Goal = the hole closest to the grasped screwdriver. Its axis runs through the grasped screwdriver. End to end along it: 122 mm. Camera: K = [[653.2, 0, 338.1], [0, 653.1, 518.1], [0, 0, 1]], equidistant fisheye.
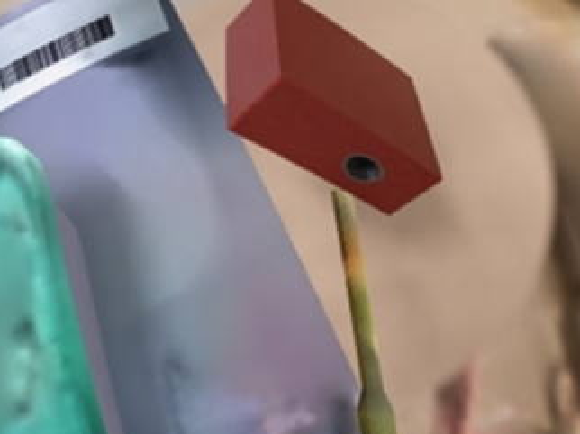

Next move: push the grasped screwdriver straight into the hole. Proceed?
No. Swing the grasped screwdriver's back end 15 degrees closer to the camera, pivoting on its leading end. Shift the grasped screwdriver 5.9 mm right and 4.7 mm farther from the camera. Then guide it straight in.

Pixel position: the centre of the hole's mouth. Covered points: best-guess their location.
(362, 169)

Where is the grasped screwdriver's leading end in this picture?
(341, 193)

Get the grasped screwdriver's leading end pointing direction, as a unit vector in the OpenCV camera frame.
[-0.13, -0.99, -0.01]

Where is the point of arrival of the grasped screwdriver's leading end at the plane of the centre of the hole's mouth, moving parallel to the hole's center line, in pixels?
(335, 159)
